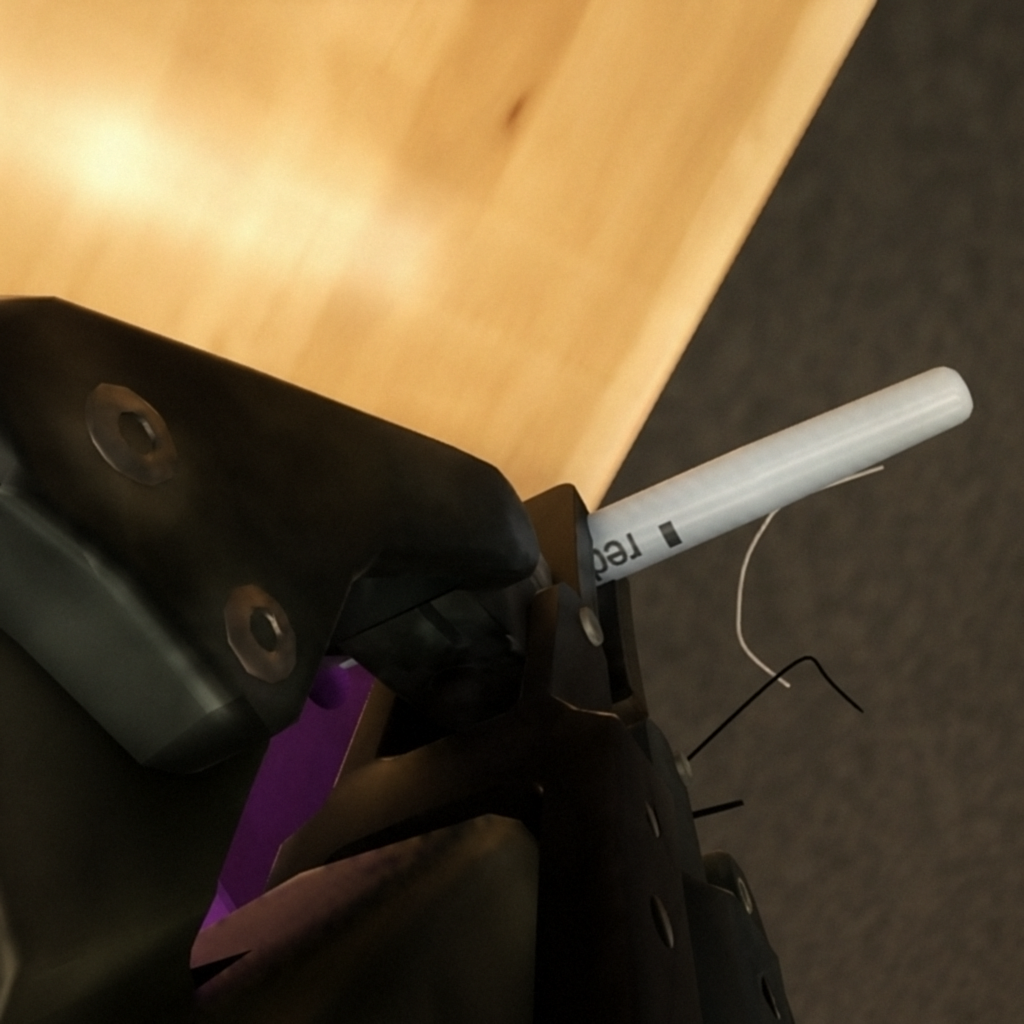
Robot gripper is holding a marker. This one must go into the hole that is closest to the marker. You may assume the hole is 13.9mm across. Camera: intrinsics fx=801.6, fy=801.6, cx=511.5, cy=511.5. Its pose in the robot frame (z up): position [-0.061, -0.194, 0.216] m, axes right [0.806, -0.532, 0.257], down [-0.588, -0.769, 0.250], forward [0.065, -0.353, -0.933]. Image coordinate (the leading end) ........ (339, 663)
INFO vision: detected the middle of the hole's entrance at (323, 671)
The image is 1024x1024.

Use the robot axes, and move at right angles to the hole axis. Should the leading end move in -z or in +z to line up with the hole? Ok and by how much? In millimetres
+z, 2.3 mm
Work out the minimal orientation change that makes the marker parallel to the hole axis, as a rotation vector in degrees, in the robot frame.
[-1, -2, 2]
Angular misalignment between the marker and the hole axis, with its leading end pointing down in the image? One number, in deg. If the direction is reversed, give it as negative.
-1
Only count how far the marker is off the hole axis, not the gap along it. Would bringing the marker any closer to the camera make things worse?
No
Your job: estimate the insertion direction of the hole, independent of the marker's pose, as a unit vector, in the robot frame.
[-0.90, 0.00, -0.44]
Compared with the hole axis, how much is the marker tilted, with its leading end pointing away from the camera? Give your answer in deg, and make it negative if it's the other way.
-3
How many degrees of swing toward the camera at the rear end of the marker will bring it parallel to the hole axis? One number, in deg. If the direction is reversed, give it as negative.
3
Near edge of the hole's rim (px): (299, 682)
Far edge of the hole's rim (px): (344, 662)
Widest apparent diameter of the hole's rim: 78 px
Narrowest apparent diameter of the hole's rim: 49 px
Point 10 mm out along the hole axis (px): (366, 652)
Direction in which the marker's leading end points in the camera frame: [-0.86, 0.41, 0.31]
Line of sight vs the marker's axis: 57 degrees
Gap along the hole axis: 1.8 mm
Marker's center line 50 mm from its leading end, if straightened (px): (578, 553)
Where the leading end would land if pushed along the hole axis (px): (331, 667)
